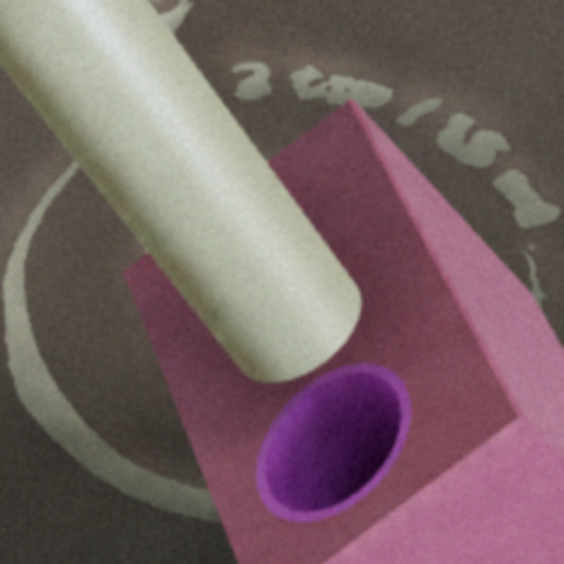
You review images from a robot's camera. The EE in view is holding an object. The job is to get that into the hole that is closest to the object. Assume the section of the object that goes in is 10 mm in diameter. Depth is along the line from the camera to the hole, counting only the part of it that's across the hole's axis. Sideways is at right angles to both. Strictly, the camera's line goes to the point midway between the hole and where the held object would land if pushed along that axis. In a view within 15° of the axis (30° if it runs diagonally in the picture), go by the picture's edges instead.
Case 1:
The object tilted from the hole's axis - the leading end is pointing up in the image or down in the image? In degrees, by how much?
7° down
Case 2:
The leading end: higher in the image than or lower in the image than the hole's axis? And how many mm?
4.2 mm higher
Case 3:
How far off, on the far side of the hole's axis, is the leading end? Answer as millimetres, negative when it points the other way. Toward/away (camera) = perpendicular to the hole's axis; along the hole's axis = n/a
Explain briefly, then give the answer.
Leading end at (298, 326), hole at (332, 441)
Gap along the axis ≈ 10.7 mm
Pushed straight in, it lands at (380, 406)
Its miss has a component of 10.2 px toward the camera
Scale that way ≈ 9.03 px/mm
Offset = 10.2 / 9.03 = 1.1 mm
=> -1.1
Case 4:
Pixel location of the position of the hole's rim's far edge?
(295, 405)
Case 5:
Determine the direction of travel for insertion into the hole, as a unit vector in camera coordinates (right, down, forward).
[0.49, 0.59, 0.64]
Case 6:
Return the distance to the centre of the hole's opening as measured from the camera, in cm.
21.7 cm
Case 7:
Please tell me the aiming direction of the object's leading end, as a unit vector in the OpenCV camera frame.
[0.42, 0.68, 0.61]
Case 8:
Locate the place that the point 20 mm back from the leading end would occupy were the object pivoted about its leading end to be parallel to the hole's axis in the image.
(130, 162)
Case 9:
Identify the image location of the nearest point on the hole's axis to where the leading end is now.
(249, 362)
